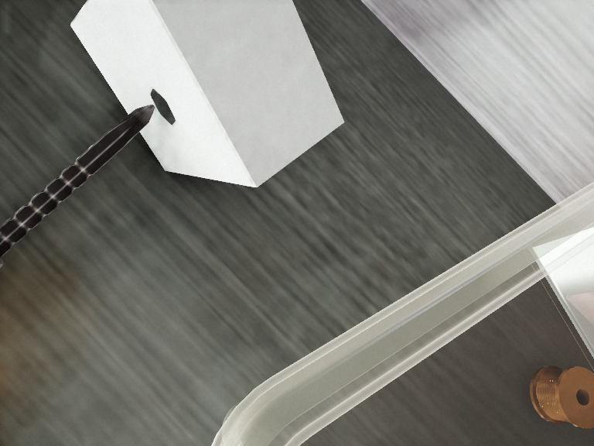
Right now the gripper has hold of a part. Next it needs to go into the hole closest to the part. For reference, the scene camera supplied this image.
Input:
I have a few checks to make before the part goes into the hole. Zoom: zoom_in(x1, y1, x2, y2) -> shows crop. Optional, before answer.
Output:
zoom_in(40, 50, 210, 220)
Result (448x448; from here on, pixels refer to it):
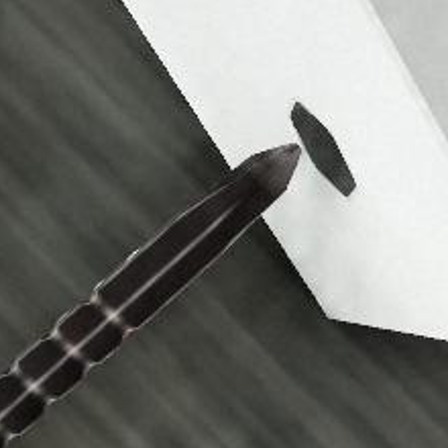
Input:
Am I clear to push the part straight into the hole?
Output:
No. Tilt the part's tail end 10.3° toward the top of the picture and 7.9° nearer to the camera, pivoting on its leading end. Then slide it straight in.
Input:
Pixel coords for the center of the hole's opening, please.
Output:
(322, 150)
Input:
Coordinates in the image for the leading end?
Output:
(298, 146)
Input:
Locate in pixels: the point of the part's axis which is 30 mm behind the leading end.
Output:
(78, 343)
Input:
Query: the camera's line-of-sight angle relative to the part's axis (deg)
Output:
81.8°
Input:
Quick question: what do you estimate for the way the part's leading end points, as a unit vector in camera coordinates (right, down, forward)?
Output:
[0.68, -0.71, 0.19]
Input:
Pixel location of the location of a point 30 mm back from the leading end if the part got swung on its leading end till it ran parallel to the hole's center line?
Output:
(38, 300)
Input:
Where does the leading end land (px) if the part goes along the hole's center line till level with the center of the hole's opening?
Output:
(314, 136)
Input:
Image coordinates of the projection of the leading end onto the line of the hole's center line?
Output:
(306, 160)
